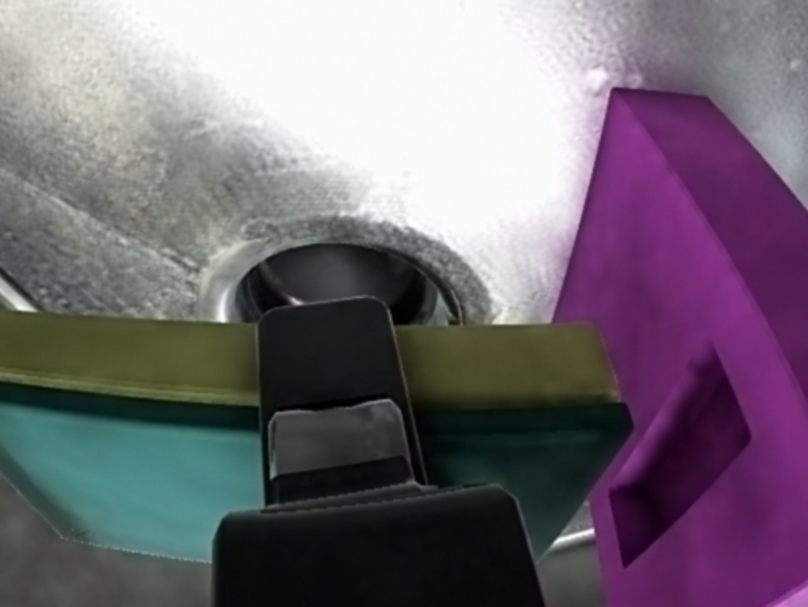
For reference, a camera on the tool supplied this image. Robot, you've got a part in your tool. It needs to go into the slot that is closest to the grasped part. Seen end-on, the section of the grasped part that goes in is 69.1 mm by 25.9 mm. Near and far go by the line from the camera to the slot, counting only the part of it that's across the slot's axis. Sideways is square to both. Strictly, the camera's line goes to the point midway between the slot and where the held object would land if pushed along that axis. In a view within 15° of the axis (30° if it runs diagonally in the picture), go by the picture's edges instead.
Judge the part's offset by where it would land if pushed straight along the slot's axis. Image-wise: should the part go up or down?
Down

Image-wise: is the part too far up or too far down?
Too far up

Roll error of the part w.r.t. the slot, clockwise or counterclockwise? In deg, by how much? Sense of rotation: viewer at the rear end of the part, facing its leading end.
0°

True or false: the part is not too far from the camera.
True

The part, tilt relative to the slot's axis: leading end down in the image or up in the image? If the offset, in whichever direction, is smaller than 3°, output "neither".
neither

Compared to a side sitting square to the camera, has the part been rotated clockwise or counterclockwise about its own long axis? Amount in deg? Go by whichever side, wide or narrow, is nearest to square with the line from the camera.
28° counterclockwise
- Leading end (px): (569, 463)
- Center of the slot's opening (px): (664, 471)
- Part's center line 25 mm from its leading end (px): (457, 469)
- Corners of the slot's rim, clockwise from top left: (706, 329), (752, 438), (623, 572), (607, 488)
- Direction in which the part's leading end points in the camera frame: [1.00, 0.00, -0.07]
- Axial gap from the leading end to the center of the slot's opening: 25.3 mm
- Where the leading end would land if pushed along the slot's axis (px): (670, 453)
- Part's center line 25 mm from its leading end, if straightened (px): (457, 468)
